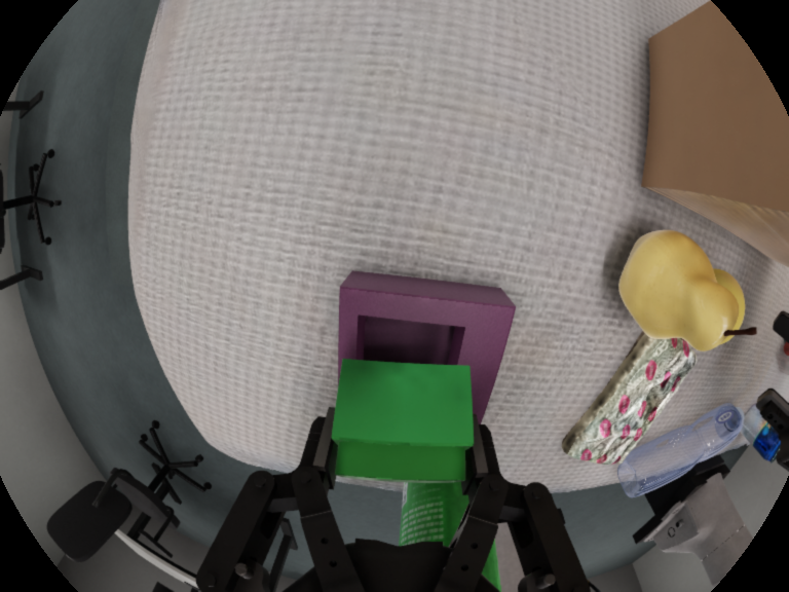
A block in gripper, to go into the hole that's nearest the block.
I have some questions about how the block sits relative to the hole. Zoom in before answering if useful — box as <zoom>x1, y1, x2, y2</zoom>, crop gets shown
<zoom>280, 240, 580, 540</zoom>
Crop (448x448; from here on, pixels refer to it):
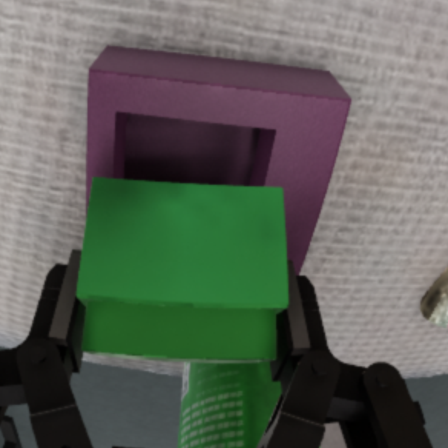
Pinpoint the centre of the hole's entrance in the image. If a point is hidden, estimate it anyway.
(187, 186)
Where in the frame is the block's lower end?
(183, 216)
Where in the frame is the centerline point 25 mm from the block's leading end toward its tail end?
(180, 281)
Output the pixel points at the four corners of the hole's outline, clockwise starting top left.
(115, 111), (276, 129), (249, 248), (110, 232)
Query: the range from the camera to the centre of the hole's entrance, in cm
18.4 cm
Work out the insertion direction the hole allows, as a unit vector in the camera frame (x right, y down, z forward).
[0.08, -0.34, 0.94]
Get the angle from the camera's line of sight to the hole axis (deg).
33.0
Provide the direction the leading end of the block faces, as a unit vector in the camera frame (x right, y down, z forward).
[0.06, -0.79, 0.61]
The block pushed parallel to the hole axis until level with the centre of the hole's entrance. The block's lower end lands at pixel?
(186, 186)
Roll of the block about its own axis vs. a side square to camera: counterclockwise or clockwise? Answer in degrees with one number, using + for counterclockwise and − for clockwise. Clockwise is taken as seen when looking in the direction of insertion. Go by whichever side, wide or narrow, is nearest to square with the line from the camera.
-2.1
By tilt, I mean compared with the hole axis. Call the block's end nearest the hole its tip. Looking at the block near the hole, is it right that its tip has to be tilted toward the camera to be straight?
No
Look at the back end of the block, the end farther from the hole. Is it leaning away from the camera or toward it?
Away
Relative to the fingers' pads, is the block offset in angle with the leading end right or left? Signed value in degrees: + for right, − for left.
+0.2
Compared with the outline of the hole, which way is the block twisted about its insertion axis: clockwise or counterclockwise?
It's twisted counterclockwise.
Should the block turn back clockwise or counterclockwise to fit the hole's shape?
clockwise
